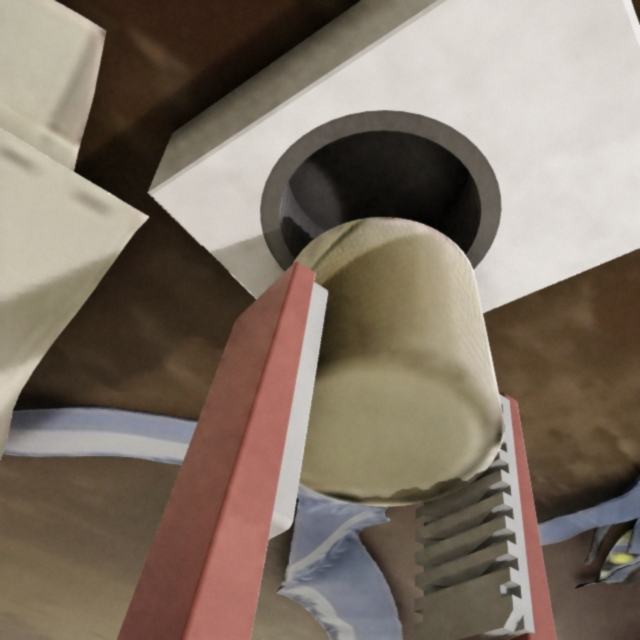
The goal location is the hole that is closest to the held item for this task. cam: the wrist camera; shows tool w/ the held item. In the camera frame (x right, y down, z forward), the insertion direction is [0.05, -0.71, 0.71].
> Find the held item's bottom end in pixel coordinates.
(379, 293)

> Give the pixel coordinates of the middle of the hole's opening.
(379, 222)

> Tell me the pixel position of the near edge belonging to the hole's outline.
(376, 130)

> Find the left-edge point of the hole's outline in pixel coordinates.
(280, 226)

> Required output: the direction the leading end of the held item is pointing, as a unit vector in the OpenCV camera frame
[0.06, -0.66, 0.75]

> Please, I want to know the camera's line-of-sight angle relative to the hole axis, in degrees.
36°

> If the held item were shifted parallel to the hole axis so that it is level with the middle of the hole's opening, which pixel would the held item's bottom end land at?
(379, 275)

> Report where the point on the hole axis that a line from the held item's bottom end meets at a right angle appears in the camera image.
(379, 239)

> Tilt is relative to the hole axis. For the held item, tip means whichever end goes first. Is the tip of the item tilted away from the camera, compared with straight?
Yes

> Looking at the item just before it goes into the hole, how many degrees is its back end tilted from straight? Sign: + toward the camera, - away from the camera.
+3°

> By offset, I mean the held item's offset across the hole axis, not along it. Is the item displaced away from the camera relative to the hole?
Yes

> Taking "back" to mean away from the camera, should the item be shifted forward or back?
forward
